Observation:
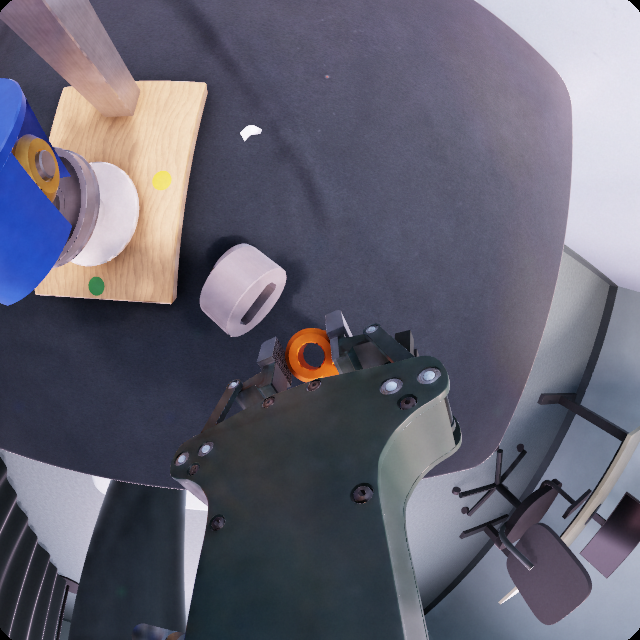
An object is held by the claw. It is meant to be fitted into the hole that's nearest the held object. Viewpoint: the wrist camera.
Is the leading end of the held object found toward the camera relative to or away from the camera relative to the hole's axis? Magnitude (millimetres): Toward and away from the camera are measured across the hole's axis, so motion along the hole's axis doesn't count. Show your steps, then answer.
Leading end at [292, 338], hole at [258, 304]
Gap along the axis ≈ 26.5 mm
Pushed straight in, it lands at [253, 305]
Its miss has a component of 2.9 px toward the camera
Scale that way ≈ 0.7 px/mm
Offset = 2.9 / 0.7 = 4.1 mm
So: 4.1 mm toward
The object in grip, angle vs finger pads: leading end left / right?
Left
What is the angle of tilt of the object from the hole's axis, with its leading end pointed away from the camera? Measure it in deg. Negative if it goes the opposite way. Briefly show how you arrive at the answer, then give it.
If it were straight, the object would be seen about 78° from end-on
It's seen about 79° from end-on
Its back end leans 79 - 78 = 1° away from the camera, so its leading end points toward the camera
So: -1
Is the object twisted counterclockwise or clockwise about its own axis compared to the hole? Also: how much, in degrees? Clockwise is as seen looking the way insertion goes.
3° counterclockwise
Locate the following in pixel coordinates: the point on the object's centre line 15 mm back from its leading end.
[316, 357]
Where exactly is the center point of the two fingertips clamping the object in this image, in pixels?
[308, 343]
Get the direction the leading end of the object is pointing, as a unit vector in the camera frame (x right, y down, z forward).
[-0.78, -0.60, 0.16]
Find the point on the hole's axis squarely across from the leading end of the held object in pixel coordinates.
[296, 336]
